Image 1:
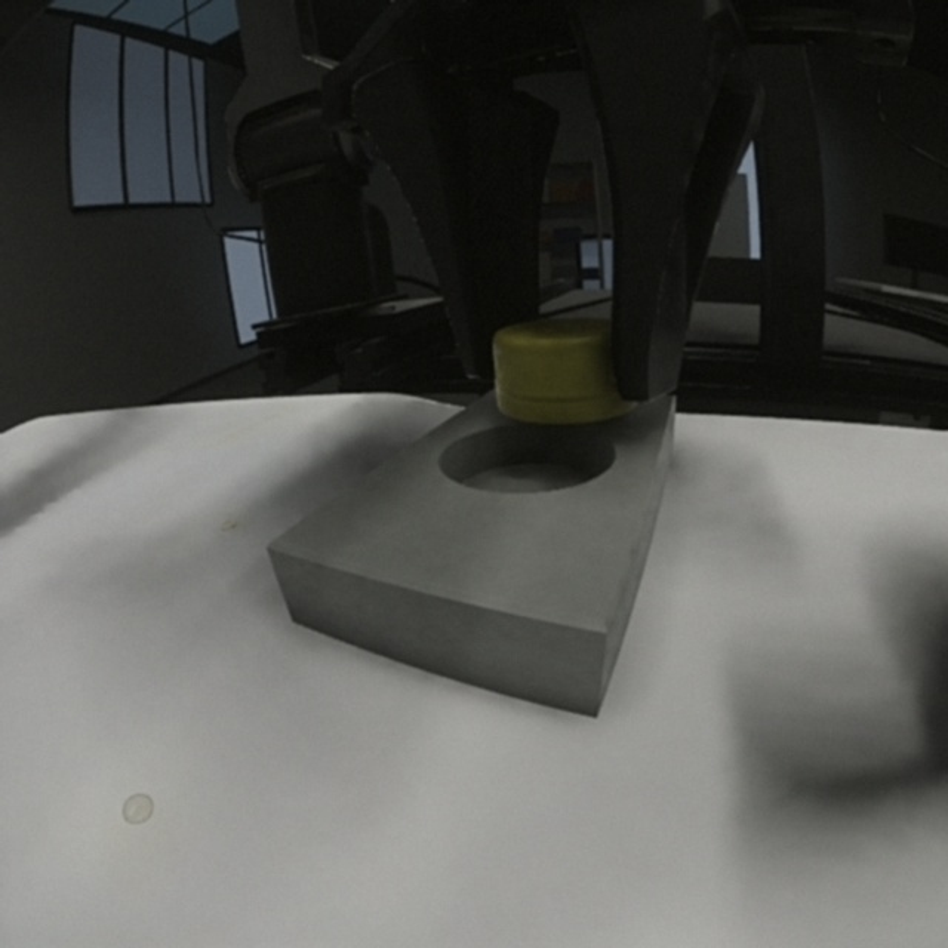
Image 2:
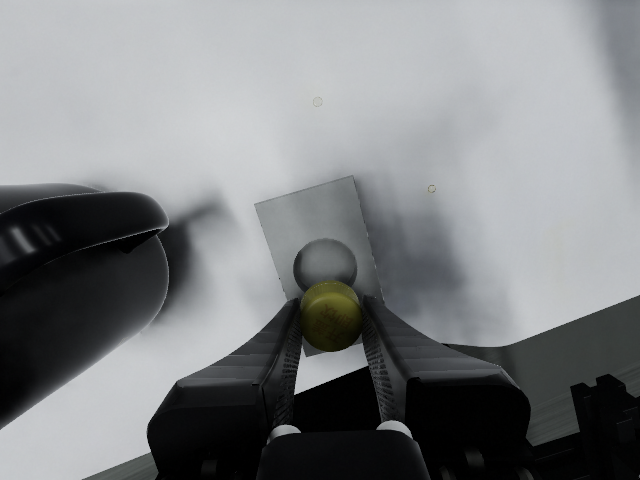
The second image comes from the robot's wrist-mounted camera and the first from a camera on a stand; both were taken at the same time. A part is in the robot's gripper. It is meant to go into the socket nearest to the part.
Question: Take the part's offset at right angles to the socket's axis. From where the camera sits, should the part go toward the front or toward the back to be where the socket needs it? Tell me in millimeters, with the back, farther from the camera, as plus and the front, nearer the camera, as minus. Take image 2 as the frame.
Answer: -19.4 mm
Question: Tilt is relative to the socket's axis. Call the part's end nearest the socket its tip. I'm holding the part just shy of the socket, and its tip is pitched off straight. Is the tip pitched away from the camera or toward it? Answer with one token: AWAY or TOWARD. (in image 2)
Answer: AWAY
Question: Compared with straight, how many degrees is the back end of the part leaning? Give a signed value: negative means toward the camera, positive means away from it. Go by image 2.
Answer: -2°
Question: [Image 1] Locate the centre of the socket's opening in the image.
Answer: (526, 452)
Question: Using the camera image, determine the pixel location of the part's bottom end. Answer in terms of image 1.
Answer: (568, 400)
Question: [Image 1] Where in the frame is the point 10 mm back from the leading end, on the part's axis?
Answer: (565, 356)
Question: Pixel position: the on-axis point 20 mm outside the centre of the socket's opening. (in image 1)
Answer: (520, 350)
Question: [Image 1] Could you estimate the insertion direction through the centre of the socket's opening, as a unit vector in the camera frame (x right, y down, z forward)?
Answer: [0.09, 0.91, 0.41]
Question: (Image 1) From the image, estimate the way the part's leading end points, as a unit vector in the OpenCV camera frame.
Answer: [0.12, 0.90, 0.42]
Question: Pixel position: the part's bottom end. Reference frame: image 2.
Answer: (329, 307)
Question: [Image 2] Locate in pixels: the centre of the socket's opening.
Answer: (325, 269)
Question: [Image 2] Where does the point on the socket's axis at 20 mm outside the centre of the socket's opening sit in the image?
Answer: (326, 284)
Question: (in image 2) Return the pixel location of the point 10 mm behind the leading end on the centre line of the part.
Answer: (330, 317)
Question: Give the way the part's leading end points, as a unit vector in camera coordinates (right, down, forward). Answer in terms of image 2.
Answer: [-0.01, -0.18, 0.98]
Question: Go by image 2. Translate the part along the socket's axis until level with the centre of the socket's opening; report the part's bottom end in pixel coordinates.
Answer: (329, 303)
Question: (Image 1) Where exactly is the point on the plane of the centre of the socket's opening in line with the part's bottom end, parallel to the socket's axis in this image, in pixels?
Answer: (568, 422)
